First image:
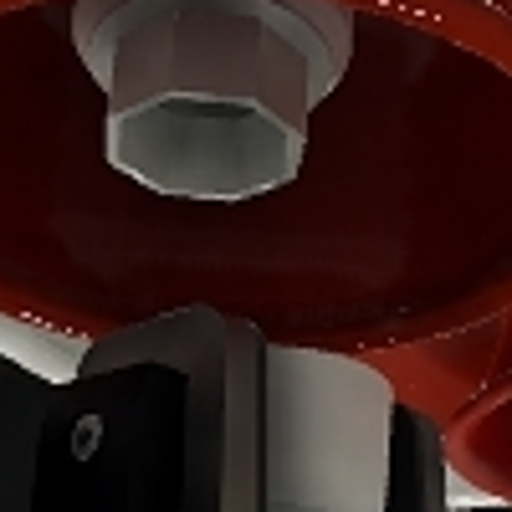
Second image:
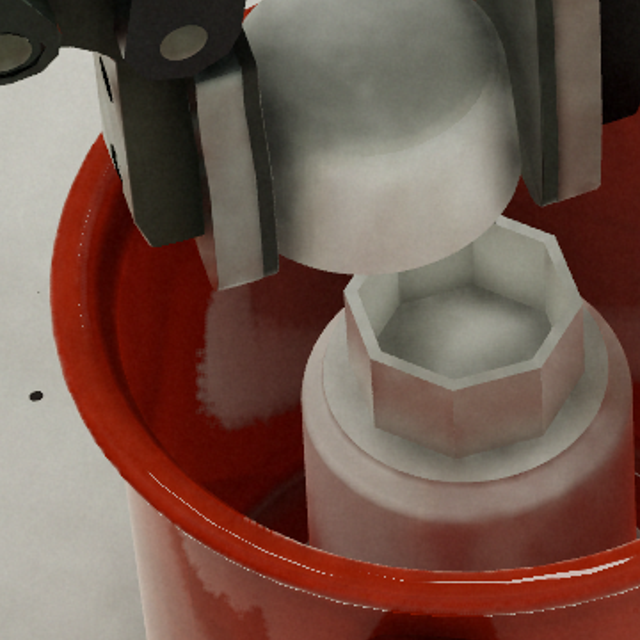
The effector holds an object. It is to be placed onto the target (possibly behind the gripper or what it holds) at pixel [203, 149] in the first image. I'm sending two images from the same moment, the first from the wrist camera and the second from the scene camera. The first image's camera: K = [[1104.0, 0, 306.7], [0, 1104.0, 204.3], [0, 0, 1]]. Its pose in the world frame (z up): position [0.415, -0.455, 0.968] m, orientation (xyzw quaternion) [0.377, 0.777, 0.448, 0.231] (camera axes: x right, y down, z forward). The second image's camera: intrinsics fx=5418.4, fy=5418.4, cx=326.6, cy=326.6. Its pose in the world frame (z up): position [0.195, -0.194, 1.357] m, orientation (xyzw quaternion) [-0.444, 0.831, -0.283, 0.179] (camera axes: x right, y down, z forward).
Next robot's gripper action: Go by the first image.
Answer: Shift the object 8.4 mm to the left and 6.3 mm nearer to the camera. Then push it straight on.
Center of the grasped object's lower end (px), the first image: (256, 395)
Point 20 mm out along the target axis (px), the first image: (192, 292)
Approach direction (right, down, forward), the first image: [0.02, -0.87, 0.49]
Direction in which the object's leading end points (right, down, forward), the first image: [0.00, -0.87, 0.49]
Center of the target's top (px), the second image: (465, 296)
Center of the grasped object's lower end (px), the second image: (371, 156)
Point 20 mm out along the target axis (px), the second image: (460, 179)
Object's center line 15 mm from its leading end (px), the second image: (363, 63)
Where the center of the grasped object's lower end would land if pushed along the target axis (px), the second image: (381, 333)
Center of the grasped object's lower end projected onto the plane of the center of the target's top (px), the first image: (267, 178)
